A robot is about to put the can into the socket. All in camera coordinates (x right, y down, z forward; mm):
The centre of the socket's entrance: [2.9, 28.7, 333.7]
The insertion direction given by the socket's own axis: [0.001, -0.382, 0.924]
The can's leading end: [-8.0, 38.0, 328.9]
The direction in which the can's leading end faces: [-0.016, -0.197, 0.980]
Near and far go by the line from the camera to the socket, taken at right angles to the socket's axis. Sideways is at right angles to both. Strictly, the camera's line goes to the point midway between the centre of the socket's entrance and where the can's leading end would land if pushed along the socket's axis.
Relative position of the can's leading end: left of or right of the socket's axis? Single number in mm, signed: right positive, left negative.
-10.7

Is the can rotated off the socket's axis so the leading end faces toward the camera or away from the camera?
Away

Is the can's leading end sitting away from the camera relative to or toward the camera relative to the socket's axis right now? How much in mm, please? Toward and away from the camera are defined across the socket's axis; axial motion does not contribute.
Away, 7.0 mm

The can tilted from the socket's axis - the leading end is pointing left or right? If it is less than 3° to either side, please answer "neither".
neither
